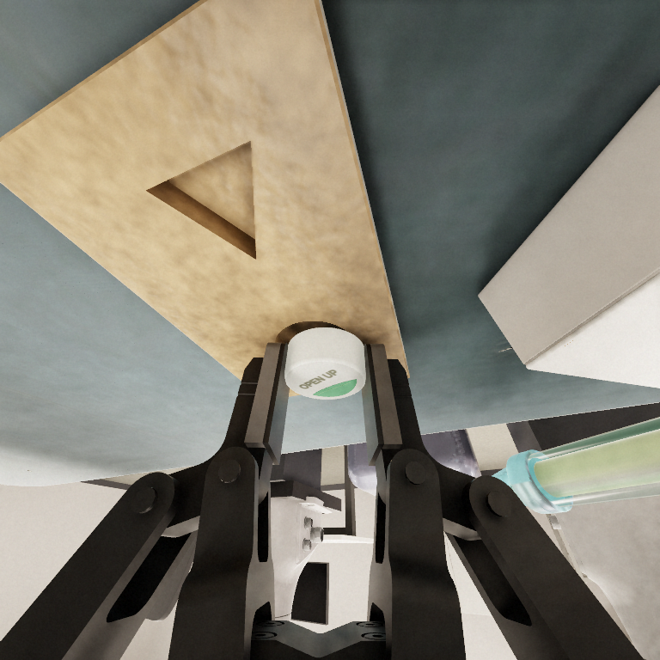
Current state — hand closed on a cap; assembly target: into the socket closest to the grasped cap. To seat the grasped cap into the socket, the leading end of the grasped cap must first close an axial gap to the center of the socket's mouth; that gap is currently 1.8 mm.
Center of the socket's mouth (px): (315, 348)
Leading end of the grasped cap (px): (326, 351)
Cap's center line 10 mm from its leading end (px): (325, 373)
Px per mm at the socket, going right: 2.4
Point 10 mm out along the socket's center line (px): (314, 369)
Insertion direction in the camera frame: [0.02, -0.76, 0.65]
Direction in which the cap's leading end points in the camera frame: [0.02, -0.77, 0.64]
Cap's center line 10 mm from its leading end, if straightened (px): (325, 373)
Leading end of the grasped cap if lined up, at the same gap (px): (315, 352)
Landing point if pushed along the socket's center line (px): (326, 348)
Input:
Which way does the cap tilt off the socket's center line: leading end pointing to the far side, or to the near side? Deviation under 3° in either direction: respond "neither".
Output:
neither
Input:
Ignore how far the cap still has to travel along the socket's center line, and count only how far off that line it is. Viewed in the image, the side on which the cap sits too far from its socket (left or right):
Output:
Right
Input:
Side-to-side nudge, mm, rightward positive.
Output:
-4 mm
